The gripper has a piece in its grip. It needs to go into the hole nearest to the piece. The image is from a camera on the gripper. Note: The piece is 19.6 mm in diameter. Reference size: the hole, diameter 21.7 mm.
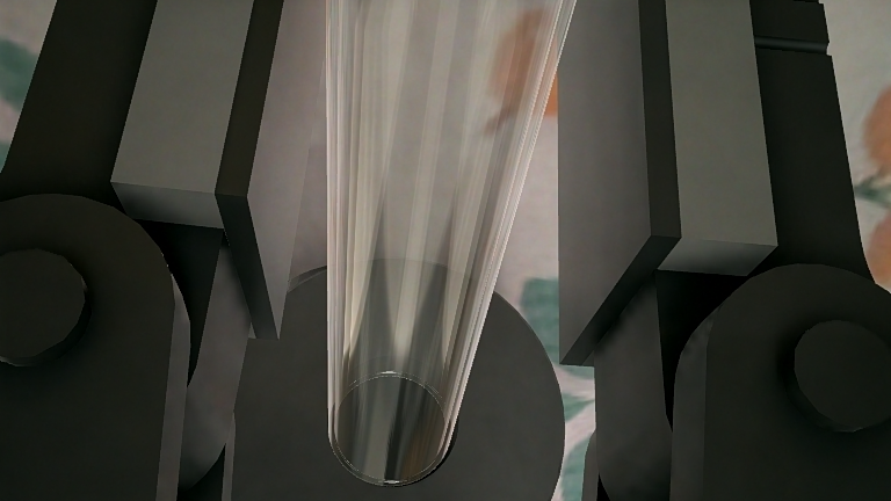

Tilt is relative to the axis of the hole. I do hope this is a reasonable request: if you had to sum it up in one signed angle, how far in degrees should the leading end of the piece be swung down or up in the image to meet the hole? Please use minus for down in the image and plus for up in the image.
+13°
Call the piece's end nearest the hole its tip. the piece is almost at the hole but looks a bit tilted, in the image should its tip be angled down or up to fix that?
its tip should be angled up.
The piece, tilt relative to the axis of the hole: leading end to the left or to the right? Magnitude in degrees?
Left, 1 degree
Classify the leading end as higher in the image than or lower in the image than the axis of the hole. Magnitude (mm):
Lower, 2 mm
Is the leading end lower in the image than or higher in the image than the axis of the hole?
Lower
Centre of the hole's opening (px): [393, 419]
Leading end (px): [390, 427]
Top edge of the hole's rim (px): [394, 355]
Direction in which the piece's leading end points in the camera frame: [-0.10, 0.55, 0.83]
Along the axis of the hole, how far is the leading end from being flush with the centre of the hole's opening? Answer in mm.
Can't tell exactly when looking along the axis: roughly 0 to 10 mm. A look from the side would settle it.
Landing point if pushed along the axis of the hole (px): [389, 431]
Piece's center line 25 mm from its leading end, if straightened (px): [397, 394]
